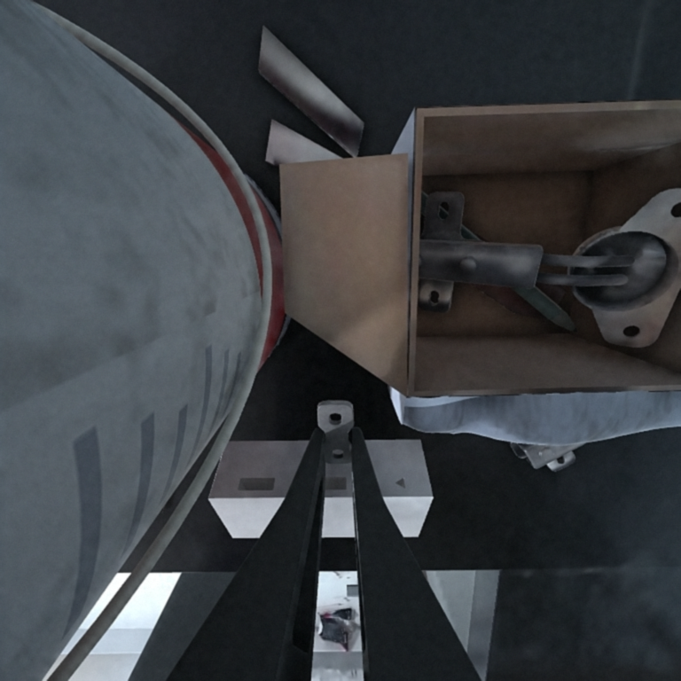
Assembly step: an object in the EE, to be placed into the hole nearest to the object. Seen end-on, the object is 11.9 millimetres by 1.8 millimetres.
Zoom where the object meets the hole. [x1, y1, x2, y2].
[250, 390, 390, 530]
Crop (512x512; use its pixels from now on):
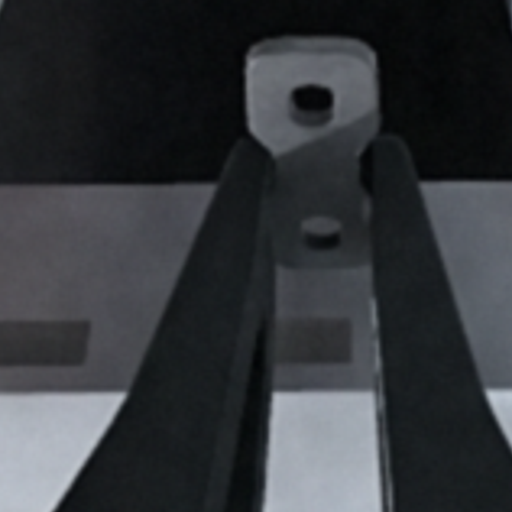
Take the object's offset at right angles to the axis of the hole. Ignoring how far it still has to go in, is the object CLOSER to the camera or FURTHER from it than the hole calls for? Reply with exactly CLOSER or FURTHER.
CLOSER
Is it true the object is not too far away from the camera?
Yes
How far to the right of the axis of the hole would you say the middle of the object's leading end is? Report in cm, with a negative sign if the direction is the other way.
+0.47
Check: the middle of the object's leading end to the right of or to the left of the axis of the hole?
right
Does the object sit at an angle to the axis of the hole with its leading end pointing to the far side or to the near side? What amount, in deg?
far side, 3°
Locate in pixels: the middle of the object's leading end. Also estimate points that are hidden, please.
[324, 263]
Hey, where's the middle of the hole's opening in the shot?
[287, 341]
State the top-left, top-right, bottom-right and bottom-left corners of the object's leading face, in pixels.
[276, 255], [372, 255], [372, 271], [275, 271]
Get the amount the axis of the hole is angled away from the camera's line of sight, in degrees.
26°
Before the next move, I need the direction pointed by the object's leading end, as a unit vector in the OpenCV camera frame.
[0.03, 0.74, 0.68]
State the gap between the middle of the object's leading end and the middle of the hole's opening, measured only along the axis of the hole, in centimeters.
2.32 cm
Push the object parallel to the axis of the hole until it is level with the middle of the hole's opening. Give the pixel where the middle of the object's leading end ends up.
[327, 363]
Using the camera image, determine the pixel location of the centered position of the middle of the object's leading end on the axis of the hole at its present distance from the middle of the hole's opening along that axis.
[279, 240]
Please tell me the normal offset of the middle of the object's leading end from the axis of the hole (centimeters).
0.56 cm
